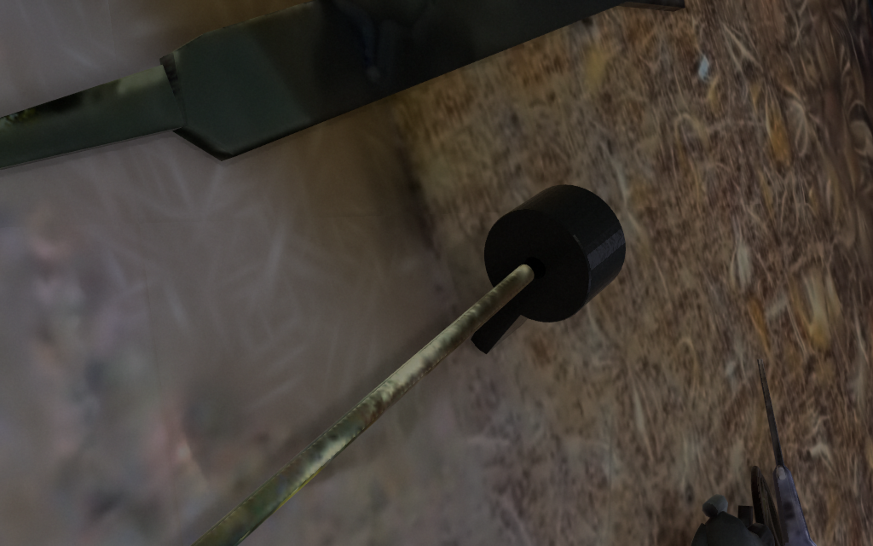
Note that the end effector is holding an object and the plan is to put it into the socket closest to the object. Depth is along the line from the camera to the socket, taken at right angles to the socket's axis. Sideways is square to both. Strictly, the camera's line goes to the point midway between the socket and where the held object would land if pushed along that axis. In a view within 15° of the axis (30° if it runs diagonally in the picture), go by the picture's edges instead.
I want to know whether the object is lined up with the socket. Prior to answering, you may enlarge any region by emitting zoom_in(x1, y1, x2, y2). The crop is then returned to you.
zoom_in(460, 240, 570, 350)
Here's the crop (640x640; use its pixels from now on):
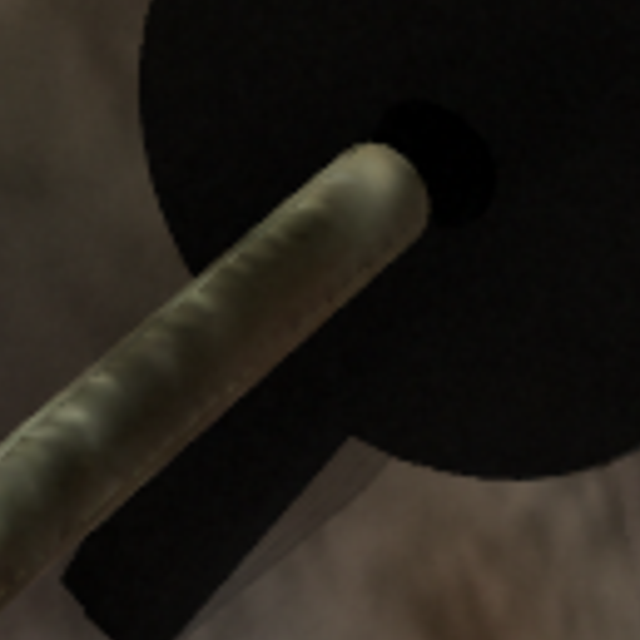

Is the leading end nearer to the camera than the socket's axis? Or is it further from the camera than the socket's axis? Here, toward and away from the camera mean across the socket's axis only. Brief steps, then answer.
Leading end at (382, 194), socket at (433, 163)
Gap along the axis ≈ 1.9 mm
Pushed straight in, it lands at (404, 177)
Its miss has a component of 31.3 px further from the camera
Scale that way ≈ 19.2 px/mm
Offset = 31.3 / 19.2 = 1.6 mm
Answer: further

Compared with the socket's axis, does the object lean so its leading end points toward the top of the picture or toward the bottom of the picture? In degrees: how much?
0°

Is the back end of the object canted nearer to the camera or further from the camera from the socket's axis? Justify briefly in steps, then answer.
If it were straight, the object would be seen about 38° from end-on
It's seen about 42° from end-on
Its back end leans 42 - 38 = 4° further from the camera, so its leading end points nearer to the camera
Answer: further
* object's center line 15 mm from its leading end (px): (178, 349)
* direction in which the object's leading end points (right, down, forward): [0.60, -0.40, 0.69]
